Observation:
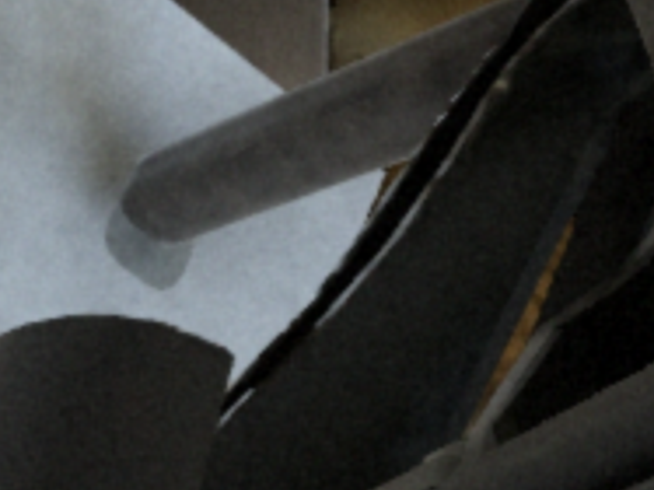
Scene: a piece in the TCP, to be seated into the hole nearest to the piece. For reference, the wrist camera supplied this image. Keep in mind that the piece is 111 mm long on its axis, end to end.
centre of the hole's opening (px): (151, 235)
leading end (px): (154, 202)
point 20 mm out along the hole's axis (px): (282, 181)
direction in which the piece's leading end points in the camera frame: [-0.60, 0.28, 0.75]
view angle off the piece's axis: 35 degrees
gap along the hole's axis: 2.7 mm
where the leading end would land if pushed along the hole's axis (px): (137, 209)
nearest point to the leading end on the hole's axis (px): (168, 228)
